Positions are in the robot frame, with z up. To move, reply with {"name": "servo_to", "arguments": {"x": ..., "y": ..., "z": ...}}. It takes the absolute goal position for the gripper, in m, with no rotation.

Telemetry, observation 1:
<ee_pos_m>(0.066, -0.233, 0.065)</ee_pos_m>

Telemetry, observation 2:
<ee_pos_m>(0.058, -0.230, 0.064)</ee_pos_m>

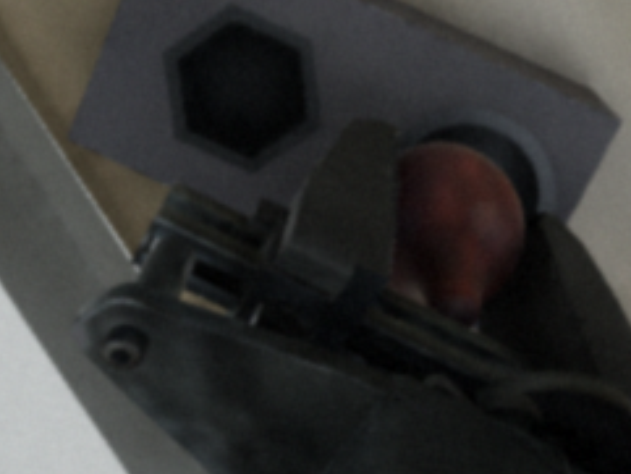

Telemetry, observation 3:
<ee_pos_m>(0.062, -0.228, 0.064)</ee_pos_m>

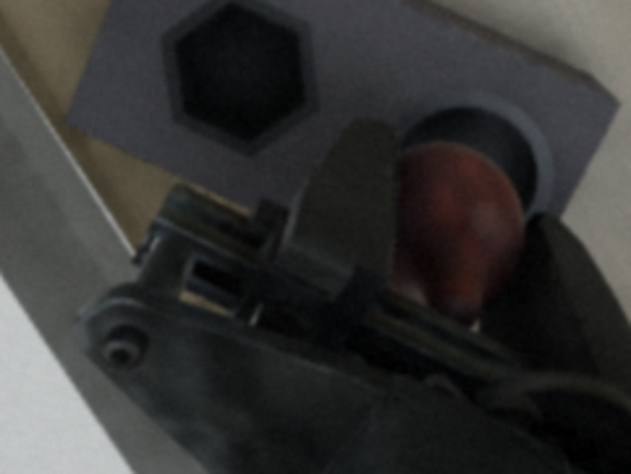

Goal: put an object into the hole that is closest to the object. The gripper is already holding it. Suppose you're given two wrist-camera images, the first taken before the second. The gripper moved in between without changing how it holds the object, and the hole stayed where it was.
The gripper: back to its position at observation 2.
{"name": "servo_to", "arguments": {"x": 0.058, "y": -0.230, "z": 0.064}}
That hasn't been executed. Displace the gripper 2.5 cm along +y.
{"name": "servo_to", "arguments": {"x": 0.062, "y": -0.203, "z": 0.064}}
